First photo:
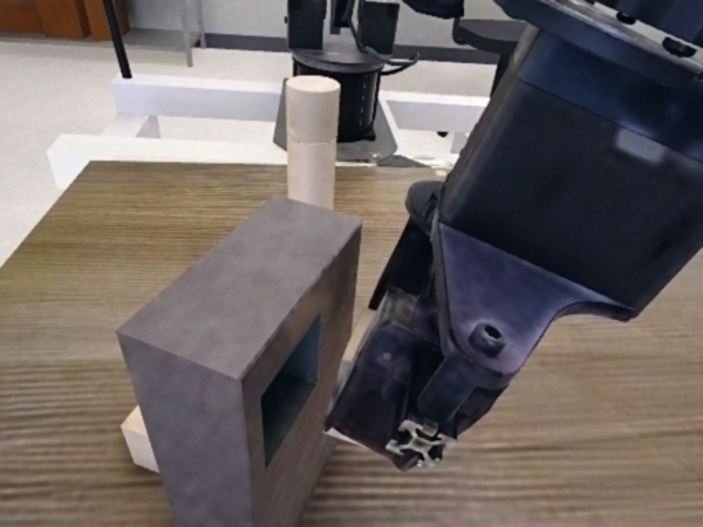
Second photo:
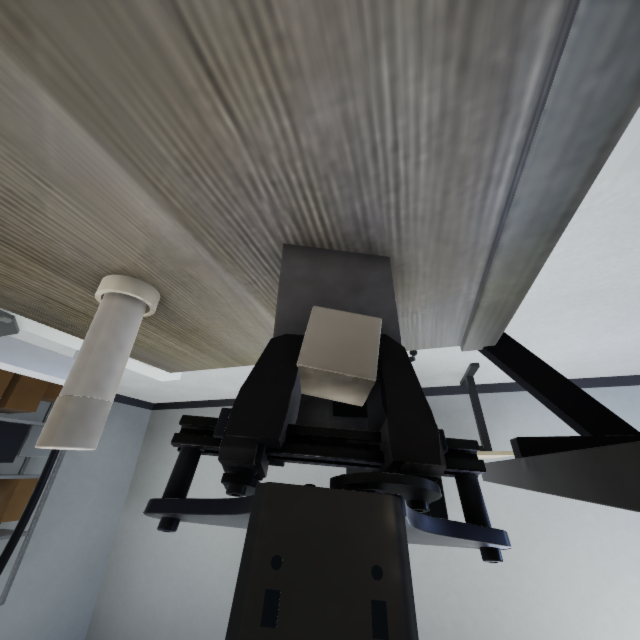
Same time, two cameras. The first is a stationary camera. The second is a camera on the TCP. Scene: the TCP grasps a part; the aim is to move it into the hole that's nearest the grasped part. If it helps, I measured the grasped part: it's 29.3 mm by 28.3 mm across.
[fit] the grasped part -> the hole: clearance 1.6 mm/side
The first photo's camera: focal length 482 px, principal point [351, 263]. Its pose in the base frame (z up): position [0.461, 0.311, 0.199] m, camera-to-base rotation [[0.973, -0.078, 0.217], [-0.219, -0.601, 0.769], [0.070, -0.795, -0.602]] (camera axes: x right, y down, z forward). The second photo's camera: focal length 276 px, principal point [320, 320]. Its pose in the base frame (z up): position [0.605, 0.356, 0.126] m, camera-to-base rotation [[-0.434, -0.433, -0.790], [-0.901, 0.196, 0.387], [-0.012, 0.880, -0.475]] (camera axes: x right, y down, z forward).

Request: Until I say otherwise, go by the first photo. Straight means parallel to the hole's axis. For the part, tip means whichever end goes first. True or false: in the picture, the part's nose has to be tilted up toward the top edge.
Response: True
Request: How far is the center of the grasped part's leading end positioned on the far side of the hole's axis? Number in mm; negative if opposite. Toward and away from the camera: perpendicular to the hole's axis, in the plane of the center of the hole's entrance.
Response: 12.6
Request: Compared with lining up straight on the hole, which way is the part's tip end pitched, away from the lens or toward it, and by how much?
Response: Toward the lens, 9°
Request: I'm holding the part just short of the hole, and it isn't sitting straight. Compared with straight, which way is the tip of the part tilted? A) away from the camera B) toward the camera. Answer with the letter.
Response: B
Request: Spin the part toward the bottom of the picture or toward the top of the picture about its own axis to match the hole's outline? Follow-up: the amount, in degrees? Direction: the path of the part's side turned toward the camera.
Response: 11° down
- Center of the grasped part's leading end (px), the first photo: [343, 366]
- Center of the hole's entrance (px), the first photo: [293, 389]
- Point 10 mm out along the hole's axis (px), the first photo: [325, 402]
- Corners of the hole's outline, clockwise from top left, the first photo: [320, 312], [316, 383], [265, 470], [260, 397]
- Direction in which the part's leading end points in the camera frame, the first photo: [-0.95, -0.29, 0.11]
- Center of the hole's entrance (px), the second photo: [364, 385]
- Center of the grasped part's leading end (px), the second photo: [335, 371]
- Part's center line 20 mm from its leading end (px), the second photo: [339, 352]
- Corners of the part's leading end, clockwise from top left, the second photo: [312, 340], [369, 351], [362, 407], [298, 393]
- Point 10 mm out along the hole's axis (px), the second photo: [370, 379]
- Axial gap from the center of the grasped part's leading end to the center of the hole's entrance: 8.5 mm
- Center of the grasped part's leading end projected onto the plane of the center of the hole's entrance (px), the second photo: [332, 376]
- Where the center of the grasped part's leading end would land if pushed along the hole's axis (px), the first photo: [318, 357]
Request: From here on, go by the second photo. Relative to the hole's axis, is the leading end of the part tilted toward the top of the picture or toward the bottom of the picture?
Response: Down
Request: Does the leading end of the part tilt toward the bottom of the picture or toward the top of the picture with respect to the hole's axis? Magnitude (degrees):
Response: 6° down
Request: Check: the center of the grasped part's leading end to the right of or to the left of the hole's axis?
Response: Left
